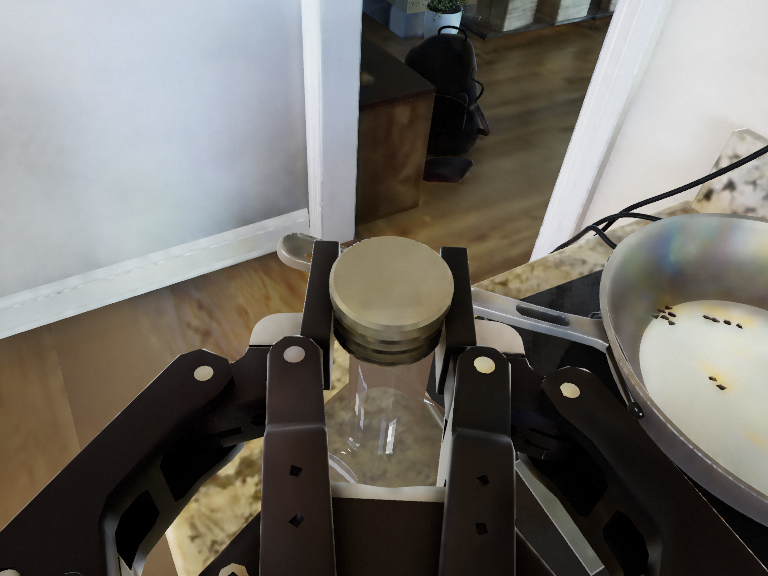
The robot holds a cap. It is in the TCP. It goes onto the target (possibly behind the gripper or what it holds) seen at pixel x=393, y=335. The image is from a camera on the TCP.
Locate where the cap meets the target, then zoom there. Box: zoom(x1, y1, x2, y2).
zoom(290, 240, 480, 430)
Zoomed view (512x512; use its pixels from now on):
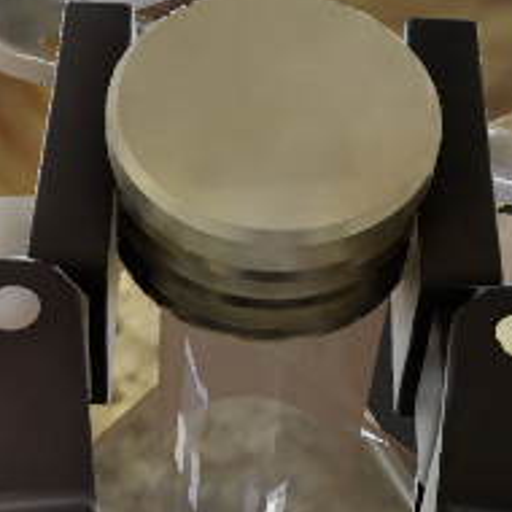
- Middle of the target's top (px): (278, 257)
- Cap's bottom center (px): (264, 211)
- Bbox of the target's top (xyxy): [162, 172, 393, 351]
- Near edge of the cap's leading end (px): (248, 343)
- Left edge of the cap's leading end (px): (111, 194)
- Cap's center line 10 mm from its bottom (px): (270, 148)
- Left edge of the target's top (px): (161, 244)
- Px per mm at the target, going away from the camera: 7.2
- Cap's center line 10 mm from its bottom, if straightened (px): (271, 142)
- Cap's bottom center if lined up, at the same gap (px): (286, 185)
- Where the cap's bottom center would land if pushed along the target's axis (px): (256, 283)

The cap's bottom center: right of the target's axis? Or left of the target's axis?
Left

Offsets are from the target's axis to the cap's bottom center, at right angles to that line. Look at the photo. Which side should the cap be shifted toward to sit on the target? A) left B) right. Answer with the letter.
B

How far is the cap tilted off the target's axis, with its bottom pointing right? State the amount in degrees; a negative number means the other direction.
0

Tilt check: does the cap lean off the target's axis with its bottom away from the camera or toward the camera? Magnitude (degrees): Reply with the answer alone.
Away, 5°

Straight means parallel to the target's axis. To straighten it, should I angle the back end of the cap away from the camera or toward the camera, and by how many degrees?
Away from the camera, 5 degrees

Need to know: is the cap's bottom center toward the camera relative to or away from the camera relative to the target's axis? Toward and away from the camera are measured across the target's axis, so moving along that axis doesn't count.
Toward

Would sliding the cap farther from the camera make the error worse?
No

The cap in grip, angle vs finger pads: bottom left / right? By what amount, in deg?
0°
